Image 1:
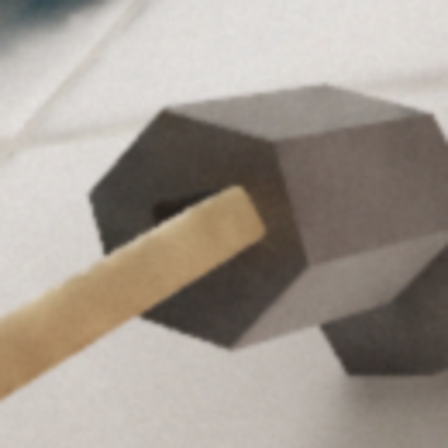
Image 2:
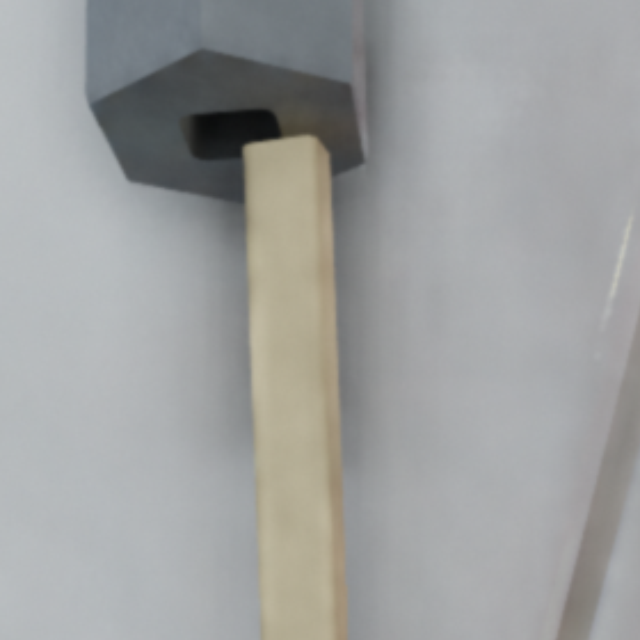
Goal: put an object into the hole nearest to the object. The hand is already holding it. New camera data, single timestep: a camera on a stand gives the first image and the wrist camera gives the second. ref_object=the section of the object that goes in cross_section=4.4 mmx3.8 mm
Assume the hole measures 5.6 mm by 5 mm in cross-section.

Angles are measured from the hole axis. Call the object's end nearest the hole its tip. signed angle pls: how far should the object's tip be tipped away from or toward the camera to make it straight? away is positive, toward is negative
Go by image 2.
+8.6°

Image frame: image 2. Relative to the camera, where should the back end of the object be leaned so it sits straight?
Toward the camera

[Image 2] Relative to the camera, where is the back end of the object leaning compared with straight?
Away from the camera

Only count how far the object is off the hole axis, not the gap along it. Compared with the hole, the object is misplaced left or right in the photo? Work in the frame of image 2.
Right

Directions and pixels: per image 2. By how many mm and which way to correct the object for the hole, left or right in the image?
3.1 mm left

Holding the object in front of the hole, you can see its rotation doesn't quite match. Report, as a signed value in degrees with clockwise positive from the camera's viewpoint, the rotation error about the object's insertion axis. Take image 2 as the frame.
-9.3 degrees
